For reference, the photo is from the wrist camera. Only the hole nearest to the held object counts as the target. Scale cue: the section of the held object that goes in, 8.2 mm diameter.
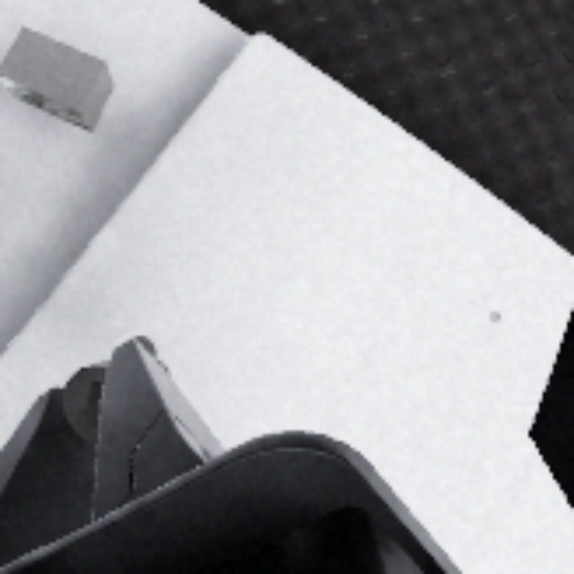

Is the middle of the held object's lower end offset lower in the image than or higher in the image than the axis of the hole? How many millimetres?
4.8 mm lower

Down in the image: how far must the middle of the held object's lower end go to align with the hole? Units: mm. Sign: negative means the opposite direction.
-4.8

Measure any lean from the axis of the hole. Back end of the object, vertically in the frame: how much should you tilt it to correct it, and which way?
8°, up

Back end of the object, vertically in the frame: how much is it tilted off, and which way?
8°, down

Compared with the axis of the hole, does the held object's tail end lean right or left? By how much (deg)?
14 deg left

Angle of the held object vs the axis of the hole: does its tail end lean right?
no
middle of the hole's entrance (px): (134, 354)
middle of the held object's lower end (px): (151, 378)
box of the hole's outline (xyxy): [113, 334, 155, 375]
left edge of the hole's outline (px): (113, 354)

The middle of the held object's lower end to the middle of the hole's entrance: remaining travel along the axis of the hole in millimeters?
Can't tell exactly from nearly end-on: roughly 11 to 29 mm. A look from the side would help.
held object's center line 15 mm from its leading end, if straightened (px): (146, 380)
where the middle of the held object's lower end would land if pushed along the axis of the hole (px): (156, 377)
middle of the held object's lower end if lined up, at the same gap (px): (128, 354)
